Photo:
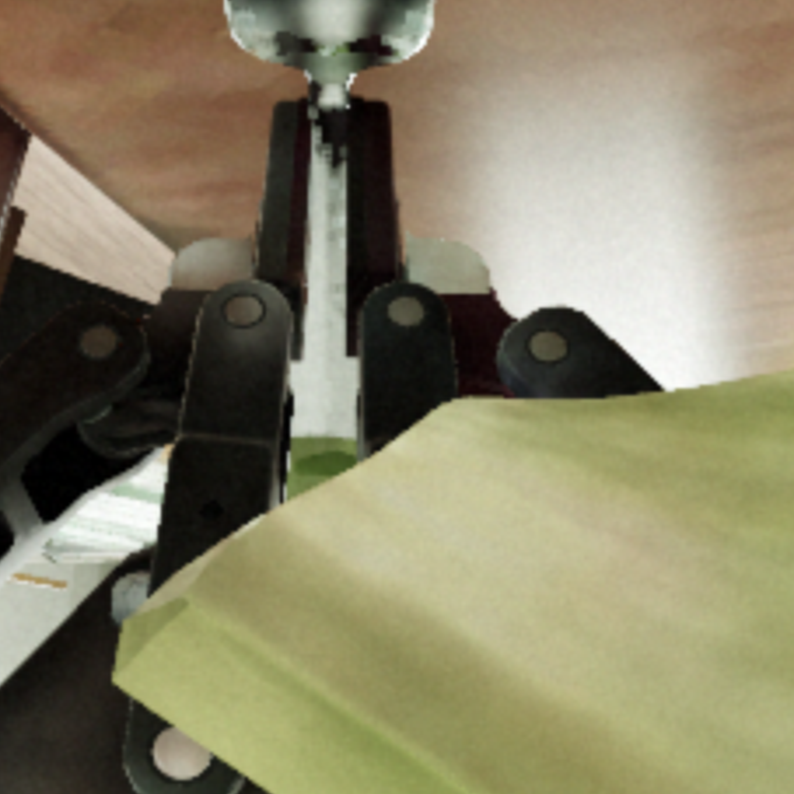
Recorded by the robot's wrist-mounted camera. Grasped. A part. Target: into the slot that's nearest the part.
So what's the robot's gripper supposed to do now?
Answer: Swing the part's back end 14° down in the image, pivoting on its leading end. Move the part 4 mm right and 2 mm down in the image. Then push it straight in.
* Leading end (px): (323,434)
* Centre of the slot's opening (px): (335,463)
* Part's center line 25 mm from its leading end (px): (323,385)
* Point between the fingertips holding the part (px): (332,140)
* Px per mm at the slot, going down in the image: 3.7
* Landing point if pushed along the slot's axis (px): (321,455)
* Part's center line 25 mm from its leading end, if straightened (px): (325,411)
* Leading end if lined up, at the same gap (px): (339,442)
